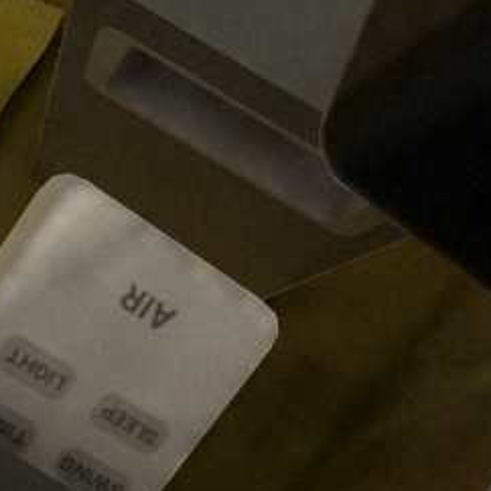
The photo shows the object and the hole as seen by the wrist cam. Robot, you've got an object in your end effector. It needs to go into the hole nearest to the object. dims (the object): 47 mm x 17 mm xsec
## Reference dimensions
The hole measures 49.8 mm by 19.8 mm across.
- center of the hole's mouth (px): (233, 138)
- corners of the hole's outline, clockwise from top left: (122, 39), (384, 195), (329, 225), (102, 89)
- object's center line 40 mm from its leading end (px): (43, 422)
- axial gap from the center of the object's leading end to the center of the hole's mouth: 21.7 mm
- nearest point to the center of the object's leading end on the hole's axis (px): (172, 240)
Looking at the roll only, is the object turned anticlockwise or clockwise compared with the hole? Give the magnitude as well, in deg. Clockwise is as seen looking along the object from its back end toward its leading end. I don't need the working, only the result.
clockwise, 16°
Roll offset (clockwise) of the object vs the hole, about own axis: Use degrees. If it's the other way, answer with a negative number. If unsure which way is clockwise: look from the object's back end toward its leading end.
16
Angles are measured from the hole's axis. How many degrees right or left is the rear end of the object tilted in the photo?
5° left.
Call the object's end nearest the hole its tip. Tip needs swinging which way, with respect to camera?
Away from the camera.
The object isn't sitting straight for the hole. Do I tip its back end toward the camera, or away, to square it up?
Toward
